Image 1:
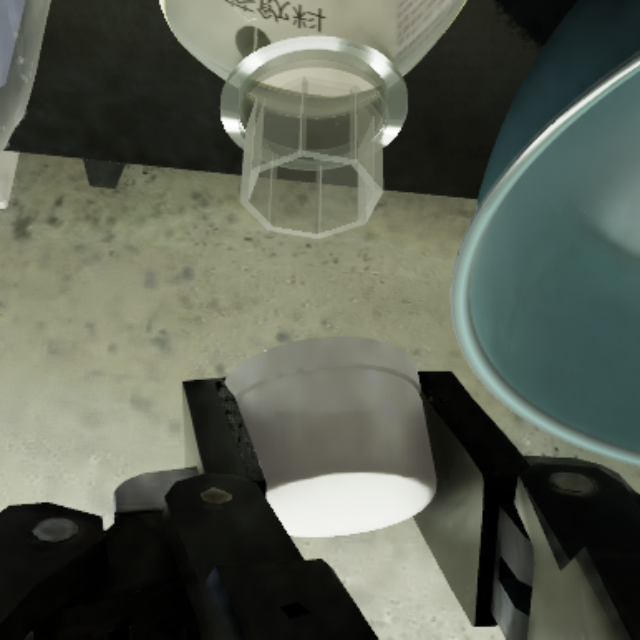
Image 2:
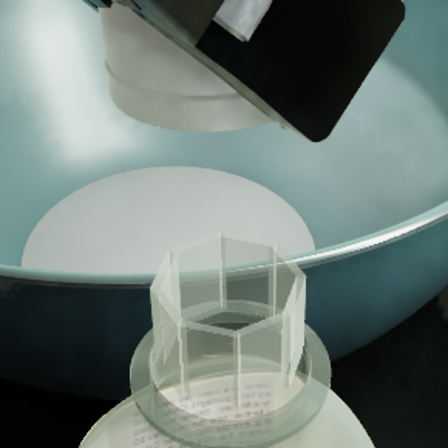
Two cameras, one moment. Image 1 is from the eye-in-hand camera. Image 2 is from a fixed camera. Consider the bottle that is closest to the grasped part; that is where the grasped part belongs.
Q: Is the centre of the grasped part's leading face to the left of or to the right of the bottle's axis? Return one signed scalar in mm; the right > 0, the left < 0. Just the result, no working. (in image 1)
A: +2.0
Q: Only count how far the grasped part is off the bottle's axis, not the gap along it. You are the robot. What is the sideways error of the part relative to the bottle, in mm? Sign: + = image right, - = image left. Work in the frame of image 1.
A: +2.0 mm
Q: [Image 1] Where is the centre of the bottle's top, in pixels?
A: (309, 197)
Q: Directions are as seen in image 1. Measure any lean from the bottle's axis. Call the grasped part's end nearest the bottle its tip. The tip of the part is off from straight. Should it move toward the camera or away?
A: away
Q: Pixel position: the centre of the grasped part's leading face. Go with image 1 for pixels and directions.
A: (318, 382)
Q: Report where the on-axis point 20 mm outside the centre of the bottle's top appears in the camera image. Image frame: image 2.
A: (227, 179)
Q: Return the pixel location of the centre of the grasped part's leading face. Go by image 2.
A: (217, 80)
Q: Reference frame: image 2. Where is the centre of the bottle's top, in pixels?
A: (228, 281)
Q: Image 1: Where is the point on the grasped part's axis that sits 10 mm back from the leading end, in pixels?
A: (327, 442)
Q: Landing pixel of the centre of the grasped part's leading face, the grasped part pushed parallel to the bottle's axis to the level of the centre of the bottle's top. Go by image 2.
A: (221, 273)
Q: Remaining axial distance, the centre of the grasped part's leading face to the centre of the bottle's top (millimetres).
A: 35.4 mm
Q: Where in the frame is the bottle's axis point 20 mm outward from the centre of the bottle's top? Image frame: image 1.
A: (307, 295)
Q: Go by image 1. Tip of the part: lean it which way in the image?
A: Right
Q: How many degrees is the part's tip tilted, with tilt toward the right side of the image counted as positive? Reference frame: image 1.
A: -9°
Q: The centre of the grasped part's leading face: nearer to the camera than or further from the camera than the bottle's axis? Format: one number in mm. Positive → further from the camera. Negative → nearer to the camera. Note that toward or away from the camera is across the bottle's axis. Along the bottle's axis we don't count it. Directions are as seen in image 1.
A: +0.5
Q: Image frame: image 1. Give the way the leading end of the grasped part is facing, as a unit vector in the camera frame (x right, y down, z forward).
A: [-0.03, -0.85, 0.52]
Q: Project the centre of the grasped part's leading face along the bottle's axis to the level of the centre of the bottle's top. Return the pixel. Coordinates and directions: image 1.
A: (322, 198)
